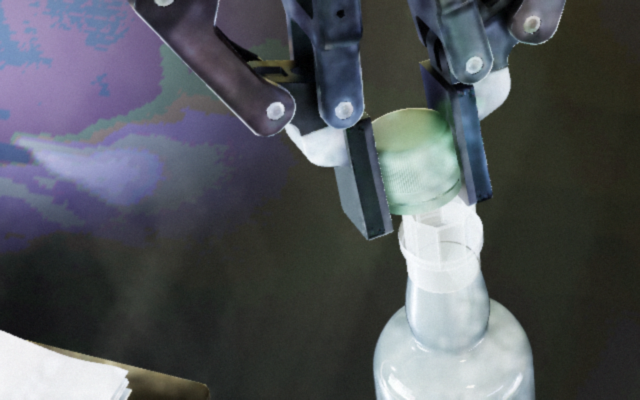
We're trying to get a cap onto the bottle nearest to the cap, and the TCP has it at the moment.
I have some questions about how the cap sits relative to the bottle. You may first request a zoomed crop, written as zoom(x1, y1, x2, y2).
zoom(340, 90, 530, 280)
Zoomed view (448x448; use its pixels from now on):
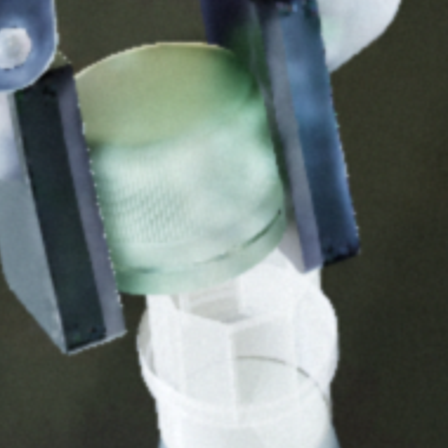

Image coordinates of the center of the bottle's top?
(231, 271)

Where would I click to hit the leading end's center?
(183, 238)

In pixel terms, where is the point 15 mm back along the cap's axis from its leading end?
(160, 130)

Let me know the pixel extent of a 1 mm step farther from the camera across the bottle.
5.9

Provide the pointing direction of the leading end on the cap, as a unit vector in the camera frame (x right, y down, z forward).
[0.20, 0.83, 0.51]

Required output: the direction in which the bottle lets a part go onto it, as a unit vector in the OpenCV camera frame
[0.10, 0.71, 0.70]

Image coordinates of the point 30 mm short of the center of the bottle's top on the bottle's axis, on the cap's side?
(214, 89)

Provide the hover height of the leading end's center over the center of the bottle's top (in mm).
9.7

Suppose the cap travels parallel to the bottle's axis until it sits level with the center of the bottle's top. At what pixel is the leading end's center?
(189, 295)

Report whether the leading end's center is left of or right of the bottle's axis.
left

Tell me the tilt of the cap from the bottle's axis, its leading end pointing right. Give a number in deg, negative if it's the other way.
5.4

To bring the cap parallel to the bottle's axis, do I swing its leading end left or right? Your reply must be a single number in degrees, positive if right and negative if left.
-5.4

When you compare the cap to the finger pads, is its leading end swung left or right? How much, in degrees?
0.9° right

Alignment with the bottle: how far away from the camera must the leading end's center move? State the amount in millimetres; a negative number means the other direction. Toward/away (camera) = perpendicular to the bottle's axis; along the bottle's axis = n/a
3.4

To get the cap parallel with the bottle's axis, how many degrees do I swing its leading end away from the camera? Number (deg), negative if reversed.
13.1

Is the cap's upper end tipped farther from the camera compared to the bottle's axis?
yes
